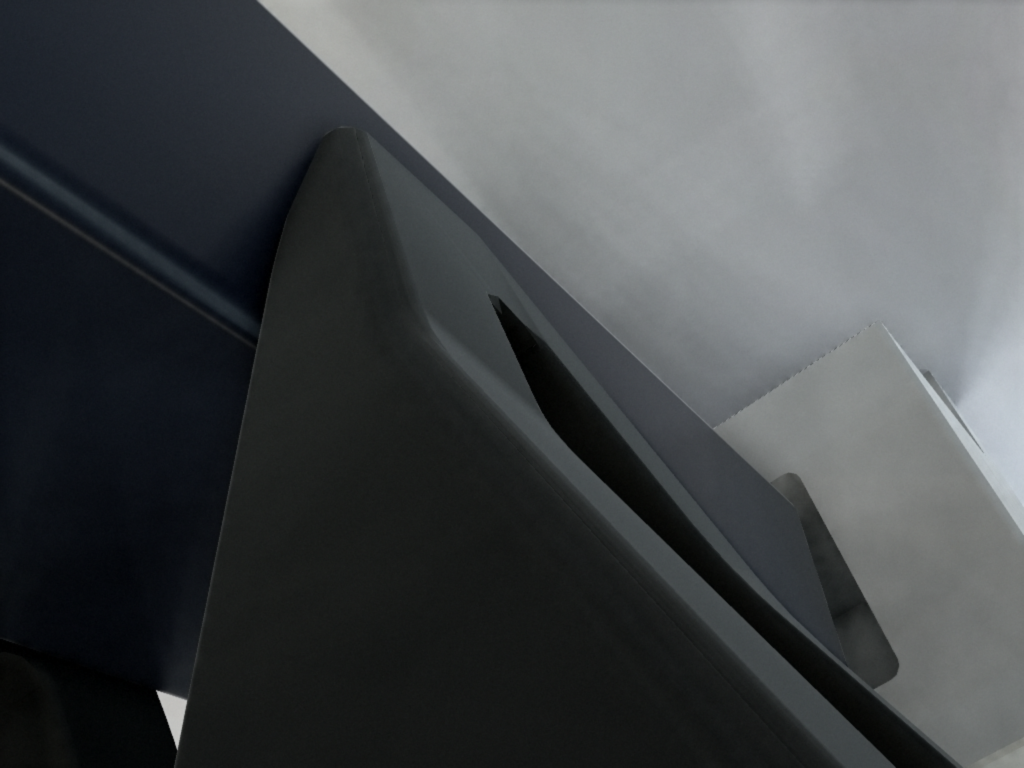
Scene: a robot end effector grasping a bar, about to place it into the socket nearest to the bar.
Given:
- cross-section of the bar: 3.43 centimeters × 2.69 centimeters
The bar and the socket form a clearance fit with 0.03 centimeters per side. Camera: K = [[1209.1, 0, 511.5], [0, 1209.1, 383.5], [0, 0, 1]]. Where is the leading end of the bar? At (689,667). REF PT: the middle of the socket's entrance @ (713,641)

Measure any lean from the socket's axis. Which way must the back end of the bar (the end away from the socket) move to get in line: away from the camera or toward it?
Away from the camera
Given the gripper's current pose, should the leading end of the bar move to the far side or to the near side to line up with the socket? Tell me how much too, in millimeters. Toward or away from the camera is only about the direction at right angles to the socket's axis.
2 mm to the far side
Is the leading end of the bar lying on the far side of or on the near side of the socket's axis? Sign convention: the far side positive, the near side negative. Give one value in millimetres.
-2
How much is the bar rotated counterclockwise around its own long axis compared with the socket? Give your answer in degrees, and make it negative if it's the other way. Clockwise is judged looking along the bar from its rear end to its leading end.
-8.8
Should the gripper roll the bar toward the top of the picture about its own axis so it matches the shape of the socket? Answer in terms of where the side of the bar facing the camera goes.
yes
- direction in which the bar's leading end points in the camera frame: [0.55, 0.43, 0.71]
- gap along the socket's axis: 5 mm
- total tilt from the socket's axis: 1.9 deg
